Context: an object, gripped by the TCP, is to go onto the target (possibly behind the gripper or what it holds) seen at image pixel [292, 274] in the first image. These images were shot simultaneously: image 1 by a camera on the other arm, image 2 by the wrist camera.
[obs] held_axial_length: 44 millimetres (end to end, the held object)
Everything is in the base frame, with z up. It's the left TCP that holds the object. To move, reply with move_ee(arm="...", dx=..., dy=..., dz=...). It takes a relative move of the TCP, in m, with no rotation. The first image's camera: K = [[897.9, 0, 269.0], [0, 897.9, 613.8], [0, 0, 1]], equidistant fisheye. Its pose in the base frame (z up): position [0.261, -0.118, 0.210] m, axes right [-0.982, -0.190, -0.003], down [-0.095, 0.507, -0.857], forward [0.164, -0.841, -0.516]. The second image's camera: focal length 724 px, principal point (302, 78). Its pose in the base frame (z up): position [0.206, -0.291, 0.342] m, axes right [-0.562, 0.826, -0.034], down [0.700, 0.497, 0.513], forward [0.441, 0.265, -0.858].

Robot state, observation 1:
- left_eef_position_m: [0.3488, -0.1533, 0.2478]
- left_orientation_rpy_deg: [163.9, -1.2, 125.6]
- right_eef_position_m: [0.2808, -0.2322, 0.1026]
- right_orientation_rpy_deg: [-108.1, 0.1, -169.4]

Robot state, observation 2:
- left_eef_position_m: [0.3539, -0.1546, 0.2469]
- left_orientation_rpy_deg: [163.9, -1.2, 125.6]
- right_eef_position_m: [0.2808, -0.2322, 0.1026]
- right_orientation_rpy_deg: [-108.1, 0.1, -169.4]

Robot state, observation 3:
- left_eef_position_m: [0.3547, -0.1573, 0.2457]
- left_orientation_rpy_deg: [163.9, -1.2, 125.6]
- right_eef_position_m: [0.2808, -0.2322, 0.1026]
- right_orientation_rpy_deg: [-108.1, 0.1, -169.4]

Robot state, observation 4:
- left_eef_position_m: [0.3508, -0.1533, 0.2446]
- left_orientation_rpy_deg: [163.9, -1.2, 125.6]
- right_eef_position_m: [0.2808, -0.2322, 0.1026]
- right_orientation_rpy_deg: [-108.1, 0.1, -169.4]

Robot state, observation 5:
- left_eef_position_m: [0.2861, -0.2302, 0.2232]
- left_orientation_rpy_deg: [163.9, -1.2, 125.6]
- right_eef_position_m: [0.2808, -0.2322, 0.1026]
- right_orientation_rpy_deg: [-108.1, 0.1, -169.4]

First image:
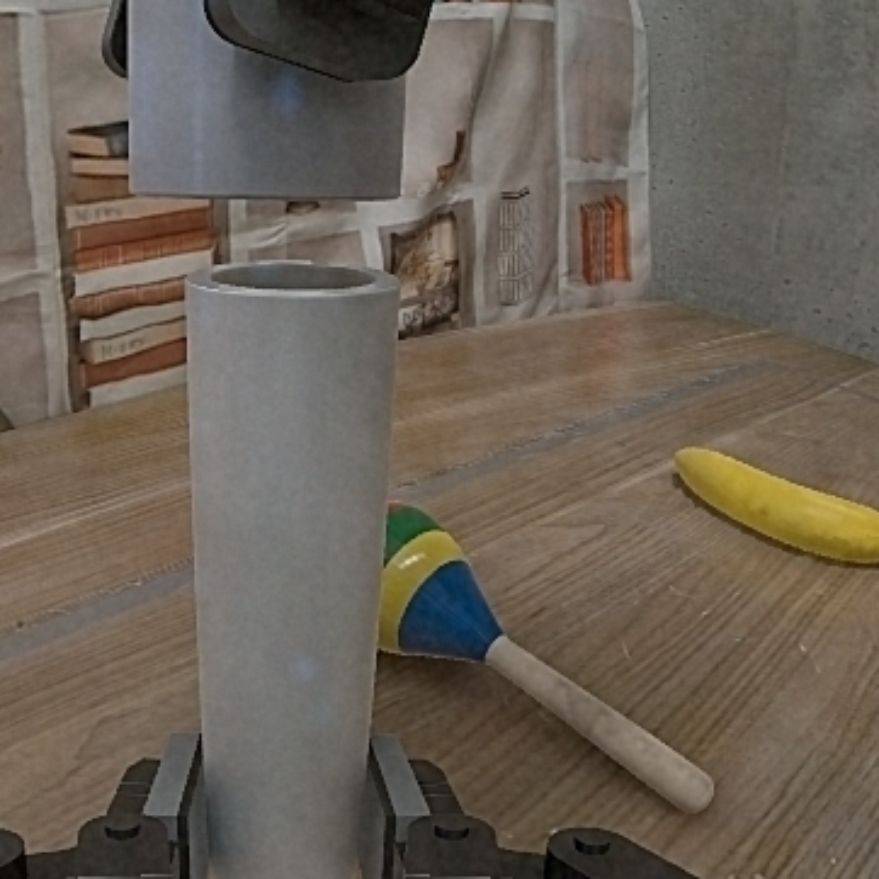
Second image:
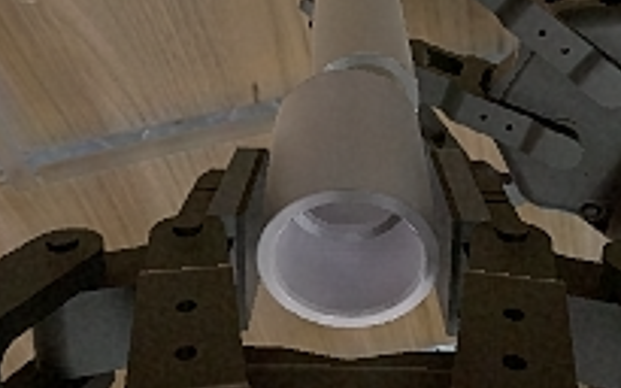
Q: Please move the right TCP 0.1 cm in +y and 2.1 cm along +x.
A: move_ee(arm="right", dx=0.0210, dy=0.0010, dz=0.0000)

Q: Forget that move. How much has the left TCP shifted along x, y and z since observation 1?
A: [-0.0627, -0.0769, -0.0246]

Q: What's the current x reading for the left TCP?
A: 0.2861

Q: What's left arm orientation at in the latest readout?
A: [163.9, -1.2, 125.6]
